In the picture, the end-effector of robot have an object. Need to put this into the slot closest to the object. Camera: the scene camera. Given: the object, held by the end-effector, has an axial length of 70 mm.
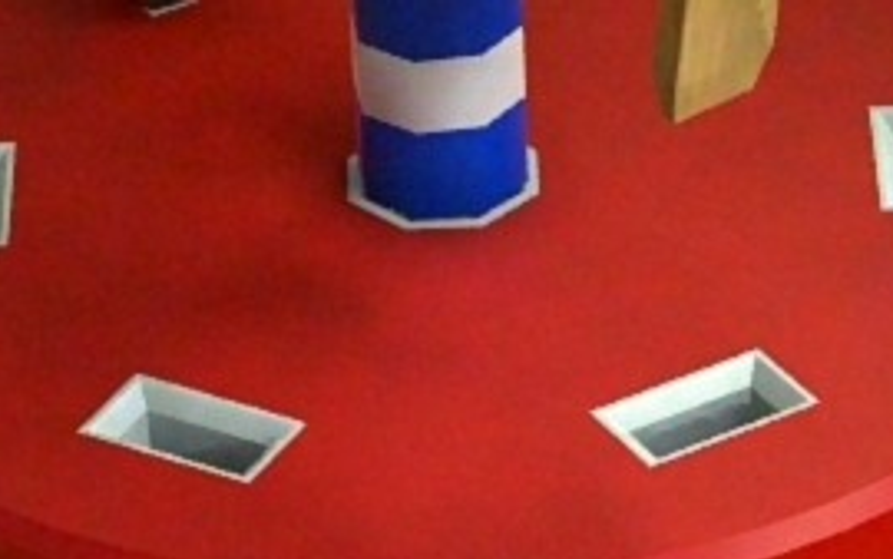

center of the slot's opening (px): (704, 407)
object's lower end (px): (706, 103)
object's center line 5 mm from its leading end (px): (714, 43)
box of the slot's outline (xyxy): [610, 360, 798, 454]
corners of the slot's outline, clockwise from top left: (610, 414), (753, 360), (798, 400), (655, 454)
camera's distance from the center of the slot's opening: 45.4 cm
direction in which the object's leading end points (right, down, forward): [-0.07, 0.76, 0.64]
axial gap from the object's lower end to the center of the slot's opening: 25 mm
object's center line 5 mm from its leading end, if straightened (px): (705, 40)
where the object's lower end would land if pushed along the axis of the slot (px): (712, 403)

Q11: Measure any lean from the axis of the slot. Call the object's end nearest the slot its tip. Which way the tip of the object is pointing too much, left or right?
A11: It points too much to the left.

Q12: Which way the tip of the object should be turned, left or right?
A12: It should be turned to the right.

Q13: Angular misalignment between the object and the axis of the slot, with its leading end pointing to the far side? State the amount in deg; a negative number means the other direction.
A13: +3

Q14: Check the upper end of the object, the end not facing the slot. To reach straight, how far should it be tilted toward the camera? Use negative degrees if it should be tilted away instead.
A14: -3°

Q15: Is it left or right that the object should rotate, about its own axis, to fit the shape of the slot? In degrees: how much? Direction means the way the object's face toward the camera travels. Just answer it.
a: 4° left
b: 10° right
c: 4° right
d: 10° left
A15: d
